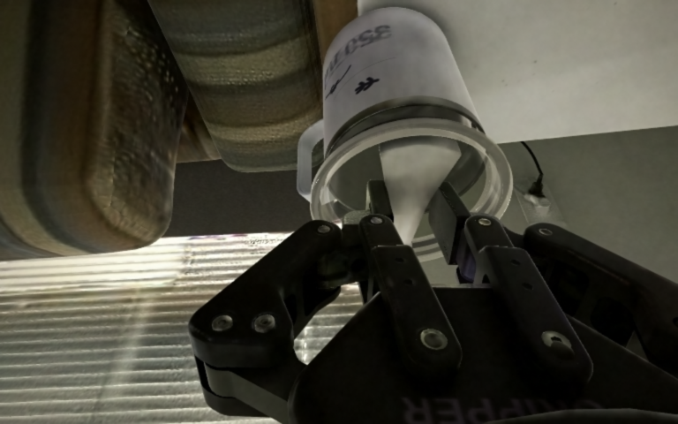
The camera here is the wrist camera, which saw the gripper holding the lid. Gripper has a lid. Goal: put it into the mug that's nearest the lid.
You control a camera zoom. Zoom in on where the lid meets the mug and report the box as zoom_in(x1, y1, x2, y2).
zoom_in(210, 0, 560, 350)
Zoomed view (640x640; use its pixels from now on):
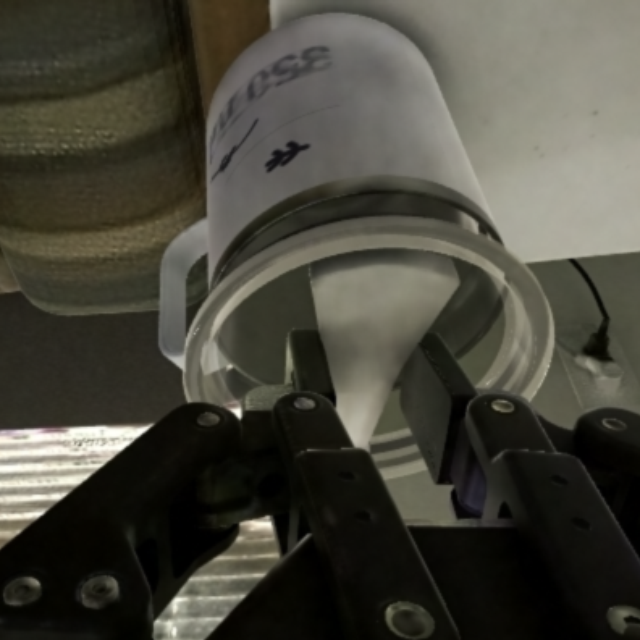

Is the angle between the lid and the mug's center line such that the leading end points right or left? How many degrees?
0°

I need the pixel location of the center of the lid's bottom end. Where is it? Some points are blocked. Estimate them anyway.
(357, 351)

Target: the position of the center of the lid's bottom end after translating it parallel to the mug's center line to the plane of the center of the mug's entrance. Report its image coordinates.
(345, 282)

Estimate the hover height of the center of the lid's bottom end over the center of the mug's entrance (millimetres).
25 mm

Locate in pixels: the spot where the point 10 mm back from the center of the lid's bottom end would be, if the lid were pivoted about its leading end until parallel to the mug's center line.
(363, 381)

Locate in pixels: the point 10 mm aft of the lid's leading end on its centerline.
(362, 379)

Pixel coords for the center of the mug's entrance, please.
(356, 313)

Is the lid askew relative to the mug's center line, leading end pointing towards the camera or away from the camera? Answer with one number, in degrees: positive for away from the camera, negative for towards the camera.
+5

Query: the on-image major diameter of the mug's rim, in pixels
295 px

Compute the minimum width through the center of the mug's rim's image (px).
196 px

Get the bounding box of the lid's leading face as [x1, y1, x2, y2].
[197, 211, 527, 447]

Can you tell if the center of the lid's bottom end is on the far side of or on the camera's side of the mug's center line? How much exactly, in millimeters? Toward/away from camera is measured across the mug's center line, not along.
camera's side, 14 mm

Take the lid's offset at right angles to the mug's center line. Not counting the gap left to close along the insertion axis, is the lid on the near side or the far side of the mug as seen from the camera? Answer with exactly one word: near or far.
near

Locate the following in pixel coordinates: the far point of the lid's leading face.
(375, 445)

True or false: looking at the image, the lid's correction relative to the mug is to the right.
True
